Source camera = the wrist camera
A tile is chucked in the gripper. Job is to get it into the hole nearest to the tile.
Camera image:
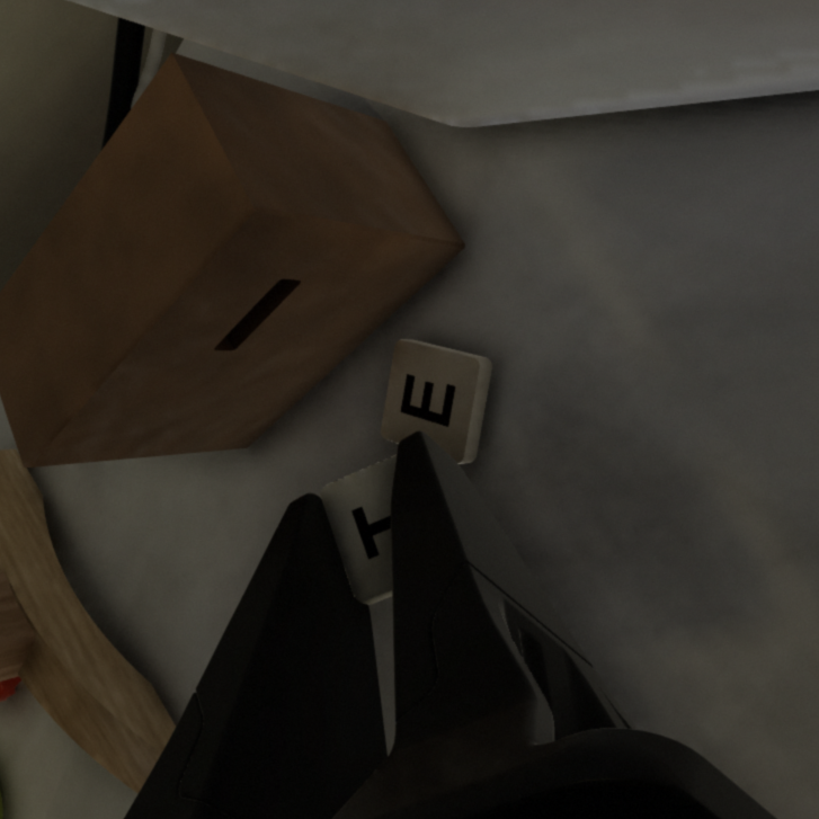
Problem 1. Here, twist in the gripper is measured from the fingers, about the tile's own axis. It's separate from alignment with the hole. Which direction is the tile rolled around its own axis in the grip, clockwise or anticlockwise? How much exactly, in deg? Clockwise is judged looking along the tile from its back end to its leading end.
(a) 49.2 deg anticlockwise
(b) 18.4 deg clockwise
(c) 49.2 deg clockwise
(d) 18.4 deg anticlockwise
b
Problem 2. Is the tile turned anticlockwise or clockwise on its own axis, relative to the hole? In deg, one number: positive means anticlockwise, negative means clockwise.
-28.0
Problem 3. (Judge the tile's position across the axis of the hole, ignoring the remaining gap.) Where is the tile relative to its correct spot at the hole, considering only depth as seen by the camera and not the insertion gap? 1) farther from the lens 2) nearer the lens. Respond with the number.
1
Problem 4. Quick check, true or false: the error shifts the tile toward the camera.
False
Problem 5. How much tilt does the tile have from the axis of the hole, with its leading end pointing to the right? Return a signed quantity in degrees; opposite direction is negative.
+7.0
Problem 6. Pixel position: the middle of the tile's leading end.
(374, 467)
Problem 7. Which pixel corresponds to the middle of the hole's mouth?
(256, 316)
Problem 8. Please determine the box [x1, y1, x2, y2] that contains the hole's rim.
[212, 278, 302, 350]
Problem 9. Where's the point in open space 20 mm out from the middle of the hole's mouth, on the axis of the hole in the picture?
(306, 416)
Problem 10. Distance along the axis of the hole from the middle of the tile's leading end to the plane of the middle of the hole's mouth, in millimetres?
30.8 mm
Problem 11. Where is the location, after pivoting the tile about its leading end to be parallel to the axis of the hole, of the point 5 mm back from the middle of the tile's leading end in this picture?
(388, 494)
